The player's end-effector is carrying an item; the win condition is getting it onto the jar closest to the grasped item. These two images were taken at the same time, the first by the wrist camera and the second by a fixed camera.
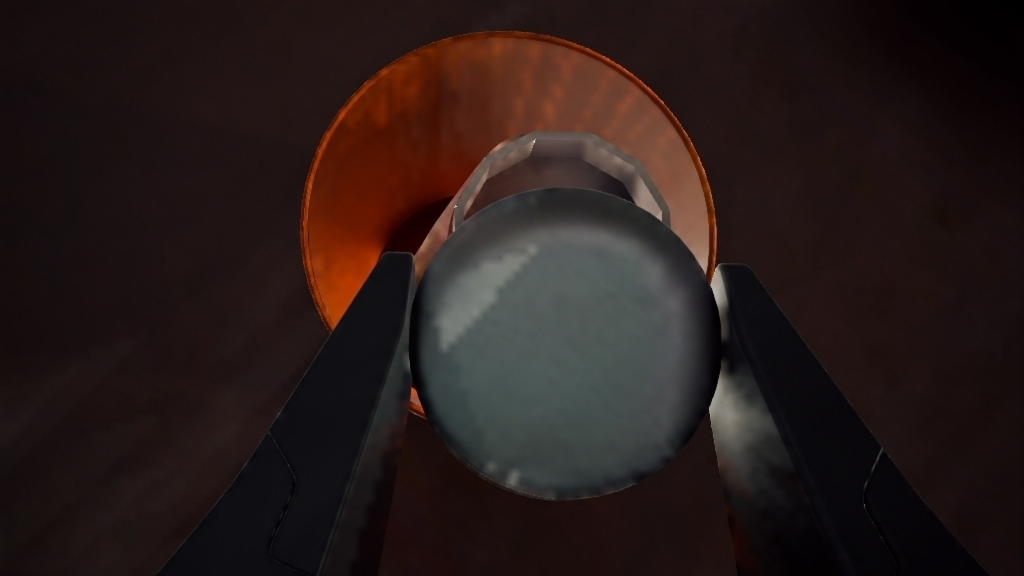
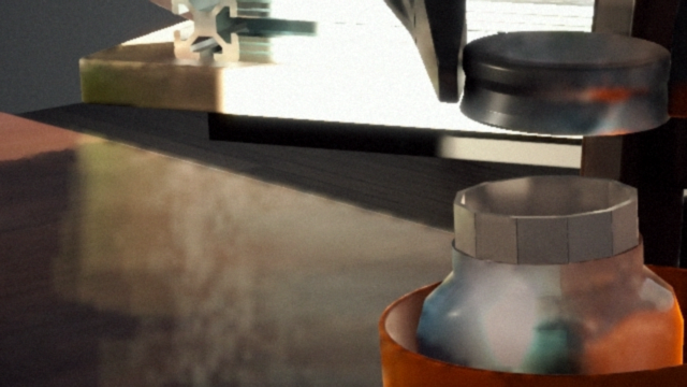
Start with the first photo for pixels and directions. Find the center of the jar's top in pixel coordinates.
(564, 236)
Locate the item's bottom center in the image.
(558, 350)
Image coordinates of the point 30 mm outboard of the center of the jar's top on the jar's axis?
(600, 181)
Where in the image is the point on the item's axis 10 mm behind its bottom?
(564, 339)
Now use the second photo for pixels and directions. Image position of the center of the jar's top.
(545, 195)
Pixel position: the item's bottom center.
(564, 112)
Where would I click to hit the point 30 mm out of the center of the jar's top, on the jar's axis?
(541, 42)
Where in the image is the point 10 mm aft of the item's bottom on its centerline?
(566, 63)
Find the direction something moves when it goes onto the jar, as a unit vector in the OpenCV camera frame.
[0.05, 0.97, 0.23]
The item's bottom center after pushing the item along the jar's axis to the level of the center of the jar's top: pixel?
(566, 172)
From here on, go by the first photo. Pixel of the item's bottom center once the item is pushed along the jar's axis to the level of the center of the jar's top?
(546, 359)
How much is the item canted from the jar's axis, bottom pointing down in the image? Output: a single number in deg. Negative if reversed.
1
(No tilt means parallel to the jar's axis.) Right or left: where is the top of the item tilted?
left
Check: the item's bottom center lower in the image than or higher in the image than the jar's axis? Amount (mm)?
Lower, 19.9 mm
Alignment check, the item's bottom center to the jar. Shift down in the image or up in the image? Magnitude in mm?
Up, 19.9 mm
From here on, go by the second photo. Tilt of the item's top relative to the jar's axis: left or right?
Right
